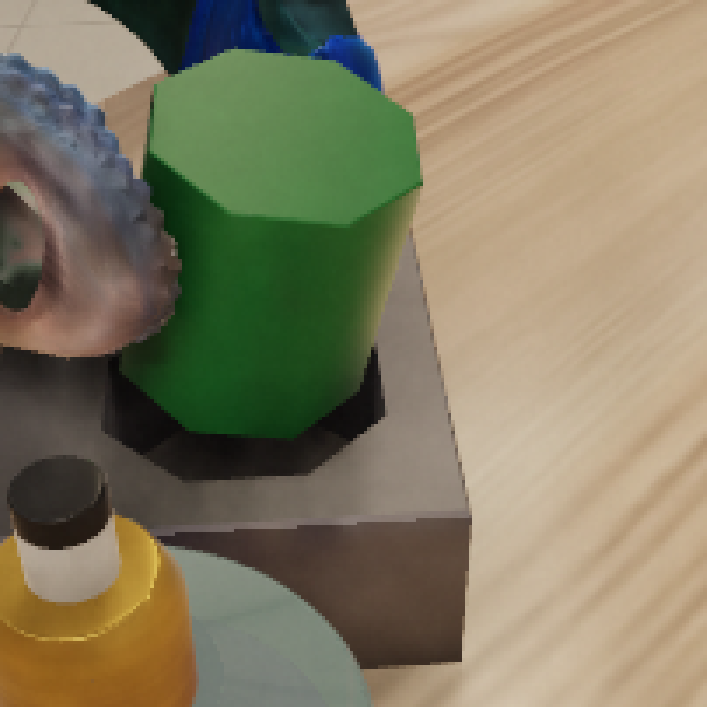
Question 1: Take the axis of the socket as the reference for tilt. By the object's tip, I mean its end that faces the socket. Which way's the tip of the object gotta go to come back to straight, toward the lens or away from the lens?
Toward

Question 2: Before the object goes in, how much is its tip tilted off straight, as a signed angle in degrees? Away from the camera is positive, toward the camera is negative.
+11.0°

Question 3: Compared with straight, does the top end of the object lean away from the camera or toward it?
toward

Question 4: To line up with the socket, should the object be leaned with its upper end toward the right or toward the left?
Its upper end should be leaned toward the left.

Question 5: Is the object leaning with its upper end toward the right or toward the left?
Its upper end is leaning toward the right.

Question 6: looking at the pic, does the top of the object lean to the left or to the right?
right
